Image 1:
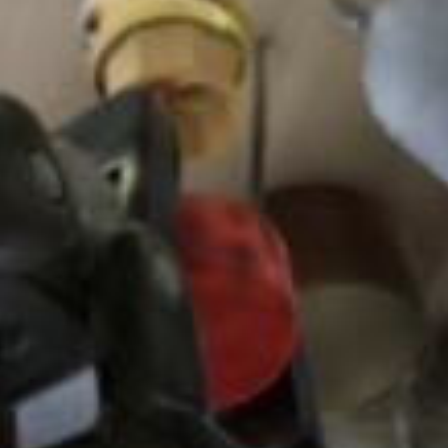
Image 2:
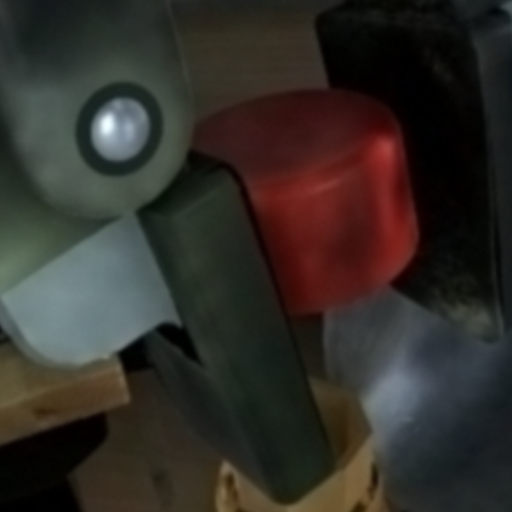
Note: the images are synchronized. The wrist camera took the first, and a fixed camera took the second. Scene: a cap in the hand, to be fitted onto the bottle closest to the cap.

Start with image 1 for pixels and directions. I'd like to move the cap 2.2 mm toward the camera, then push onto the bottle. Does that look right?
No. Swing the cap's back end 9° away from the camera, pivoting on its leading end. Then make that move, and push it straight on.
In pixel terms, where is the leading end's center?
[189, 271]
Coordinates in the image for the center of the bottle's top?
[175, 119]
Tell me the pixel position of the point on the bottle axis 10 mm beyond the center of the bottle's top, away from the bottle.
[180, 168]
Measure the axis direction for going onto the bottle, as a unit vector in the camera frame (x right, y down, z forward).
[-0.12, -0.56, 0.82]
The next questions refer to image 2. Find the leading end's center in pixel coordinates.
[304, 246]
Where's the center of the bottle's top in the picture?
[297, 425]
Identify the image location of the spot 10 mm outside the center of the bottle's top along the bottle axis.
[293, 366]
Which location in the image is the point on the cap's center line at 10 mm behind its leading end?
[282, 165]
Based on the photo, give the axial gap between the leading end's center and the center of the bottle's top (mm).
26.6
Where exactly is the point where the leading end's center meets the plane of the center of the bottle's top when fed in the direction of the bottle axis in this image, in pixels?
[314, 423]
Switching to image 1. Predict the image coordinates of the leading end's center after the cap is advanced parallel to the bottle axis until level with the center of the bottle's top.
[175, 131]
